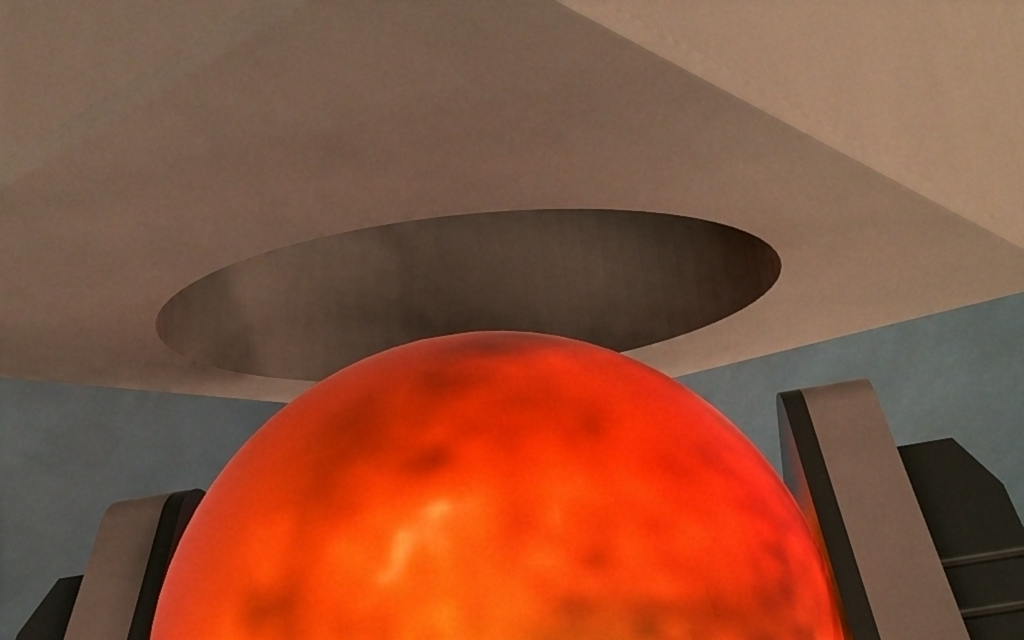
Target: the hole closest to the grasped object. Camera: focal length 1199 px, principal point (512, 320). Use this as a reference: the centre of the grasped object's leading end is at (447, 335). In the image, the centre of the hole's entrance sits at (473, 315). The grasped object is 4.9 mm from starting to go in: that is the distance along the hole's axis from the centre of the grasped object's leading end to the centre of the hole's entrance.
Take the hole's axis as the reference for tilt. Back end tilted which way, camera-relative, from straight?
Away from the camera.
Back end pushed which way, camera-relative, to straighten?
Toward the camera.
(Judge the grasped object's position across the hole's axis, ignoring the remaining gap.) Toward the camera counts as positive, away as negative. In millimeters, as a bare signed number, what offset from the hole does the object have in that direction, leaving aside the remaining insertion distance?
14
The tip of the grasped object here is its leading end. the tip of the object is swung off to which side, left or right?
left
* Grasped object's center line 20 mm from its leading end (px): (490, 613)
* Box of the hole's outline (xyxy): [155, 208, 781, 382]
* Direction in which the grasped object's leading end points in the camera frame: [-0.15, -0.99, 0.02]
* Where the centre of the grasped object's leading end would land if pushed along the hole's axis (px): (441, 270)
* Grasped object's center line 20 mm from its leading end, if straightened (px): (475, 622)
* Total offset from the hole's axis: 14 mm
